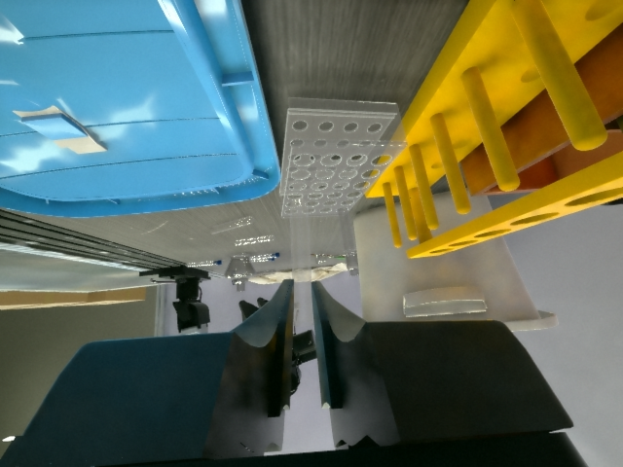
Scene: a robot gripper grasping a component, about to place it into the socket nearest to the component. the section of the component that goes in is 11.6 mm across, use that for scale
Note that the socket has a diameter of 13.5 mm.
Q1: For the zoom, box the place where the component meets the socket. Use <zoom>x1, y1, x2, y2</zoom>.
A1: <zoom>210, 110, 370, 270</zoom>
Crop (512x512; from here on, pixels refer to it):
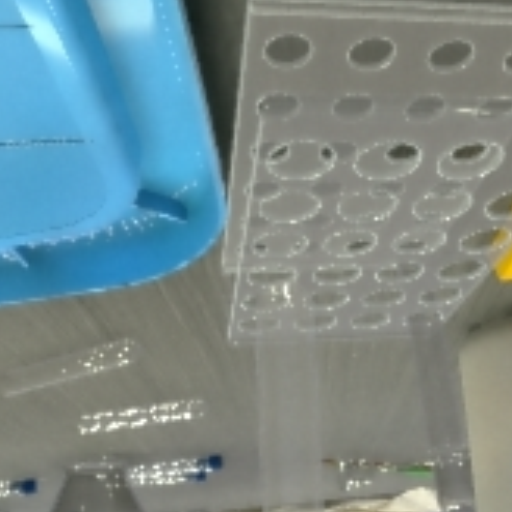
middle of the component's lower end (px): (283, 280)
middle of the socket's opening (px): (301, 162)
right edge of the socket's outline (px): (334, 158)
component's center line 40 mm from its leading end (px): (291, 481)
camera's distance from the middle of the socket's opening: 16.2 cm
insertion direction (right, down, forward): [-0.11, -0.96, 0.26]
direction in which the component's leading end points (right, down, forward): [-0.04, -0.99, 0.09]
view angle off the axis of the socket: 57.6°
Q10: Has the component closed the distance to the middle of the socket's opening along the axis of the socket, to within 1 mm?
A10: no
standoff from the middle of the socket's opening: 25.9 mm
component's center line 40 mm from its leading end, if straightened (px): (304, 478)
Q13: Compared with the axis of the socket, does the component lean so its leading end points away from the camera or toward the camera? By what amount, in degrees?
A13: toward, 9.8°
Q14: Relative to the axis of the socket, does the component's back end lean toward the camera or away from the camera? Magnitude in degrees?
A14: away, 9.8°
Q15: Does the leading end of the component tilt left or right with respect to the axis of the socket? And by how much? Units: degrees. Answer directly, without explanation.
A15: right, 3.9°
